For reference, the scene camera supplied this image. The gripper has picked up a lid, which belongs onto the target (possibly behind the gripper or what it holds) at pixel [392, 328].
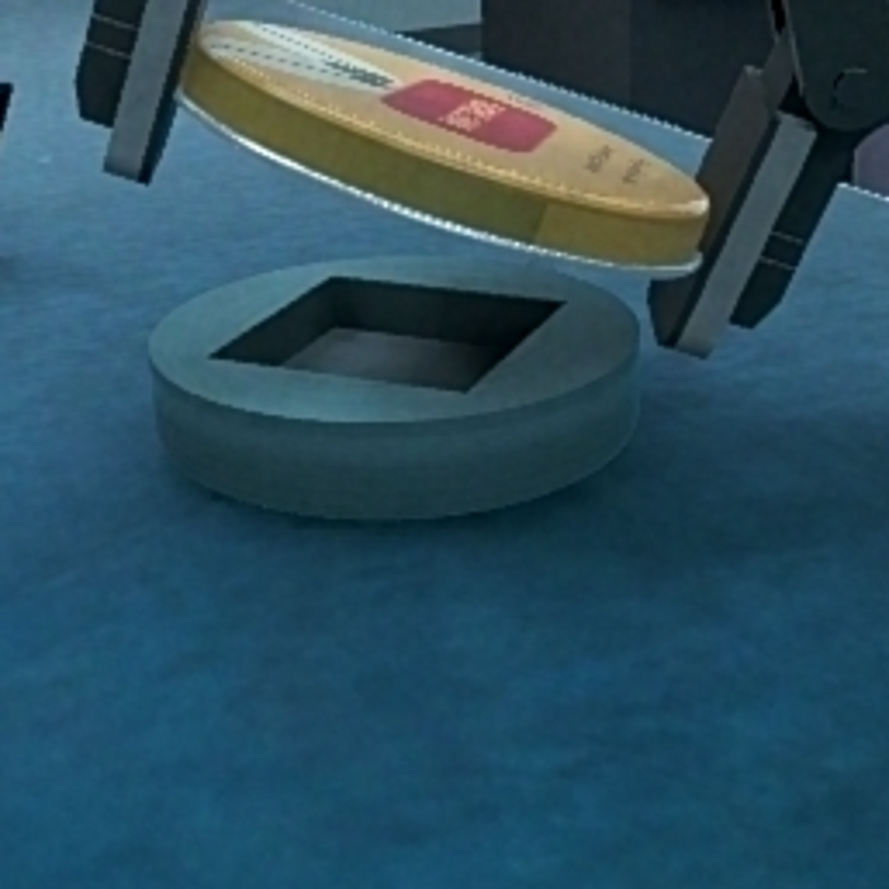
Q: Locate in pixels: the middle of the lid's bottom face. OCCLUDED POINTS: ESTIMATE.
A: [435, 169]
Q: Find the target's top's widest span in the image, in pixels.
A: 494 px
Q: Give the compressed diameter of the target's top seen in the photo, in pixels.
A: 165 px
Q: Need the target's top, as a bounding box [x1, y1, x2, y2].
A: [147, 255, 640, 422]
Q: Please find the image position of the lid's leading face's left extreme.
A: [171, 83]
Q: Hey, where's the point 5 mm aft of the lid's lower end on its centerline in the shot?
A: [447, 136]
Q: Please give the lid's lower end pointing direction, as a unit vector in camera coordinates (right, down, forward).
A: [-0.31, 0.91, 0.29]
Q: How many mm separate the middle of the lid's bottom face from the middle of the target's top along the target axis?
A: 27 mm
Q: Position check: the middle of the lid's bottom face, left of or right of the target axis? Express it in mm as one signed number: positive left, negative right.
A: -7
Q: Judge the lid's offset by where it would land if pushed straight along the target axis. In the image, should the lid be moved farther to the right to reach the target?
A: No
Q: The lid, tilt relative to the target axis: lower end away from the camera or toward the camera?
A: toward
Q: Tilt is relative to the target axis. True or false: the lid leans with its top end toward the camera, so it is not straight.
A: False
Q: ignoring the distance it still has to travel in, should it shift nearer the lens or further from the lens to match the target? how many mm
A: further from the lens, 9 mm
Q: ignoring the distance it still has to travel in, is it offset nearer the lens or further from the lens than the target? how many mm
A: nearer the lens, 9 mm
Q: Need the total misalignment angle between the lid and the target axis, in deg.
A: 21°
